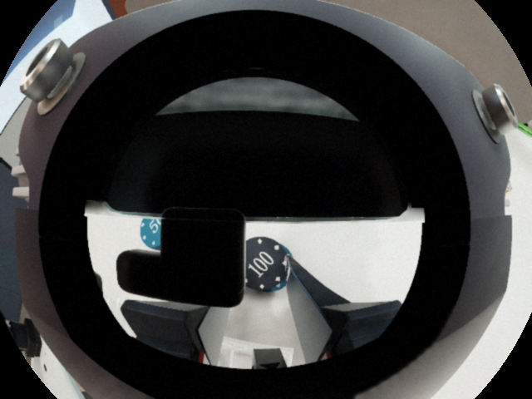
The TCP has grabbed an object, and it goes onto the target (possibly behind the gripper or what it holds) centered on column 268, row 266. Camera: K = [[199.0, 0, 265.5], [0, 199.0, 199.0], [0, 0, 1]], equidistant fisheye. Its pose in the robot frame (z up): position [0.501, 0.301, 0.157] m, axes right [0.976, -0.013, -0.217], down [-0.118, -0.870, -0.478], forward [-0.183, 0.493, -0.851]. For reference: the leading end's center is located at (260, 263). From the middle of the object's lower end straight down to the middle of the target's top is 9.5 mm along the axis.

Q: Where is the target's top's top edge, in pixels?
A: (268, 241)
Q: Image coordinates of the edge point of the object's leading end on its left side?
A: (233, 265)
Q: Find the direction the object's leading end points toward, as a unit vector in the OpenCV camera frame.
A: [-0.06, 0.10, 0.99]
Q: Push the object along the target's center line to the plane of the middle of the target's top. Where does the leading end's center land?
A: (263, 265)
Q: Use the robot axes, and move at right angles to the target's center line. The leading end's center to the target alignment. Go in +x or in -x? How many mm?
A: +x, 4 mm
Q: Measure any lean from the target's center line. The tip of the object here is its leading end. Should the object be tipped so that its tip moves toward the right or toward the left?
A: Its tip should move toward the right.
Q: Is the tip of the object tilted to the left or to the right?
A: The tip is tilted to the left.
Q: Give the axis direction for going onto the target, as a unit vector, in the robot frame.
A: [0.00, 0.00, -1.00]
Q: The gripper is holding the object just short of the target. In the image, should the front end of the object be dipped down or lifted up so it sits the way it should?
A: down
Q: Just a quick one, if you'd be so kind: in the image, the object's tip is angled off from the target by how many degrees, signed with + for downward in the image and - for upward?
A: -24°
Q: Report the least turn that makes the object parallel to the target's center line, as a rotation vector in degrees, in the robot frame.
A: [-24, -15, 0]
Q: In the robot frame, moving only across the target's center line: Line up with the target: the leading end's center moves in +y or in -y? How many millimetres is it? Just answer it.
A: 0 mm
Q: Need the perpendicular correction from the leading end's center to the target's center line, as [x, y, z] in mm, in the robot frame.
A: [3.6, -0.5, 0.0]
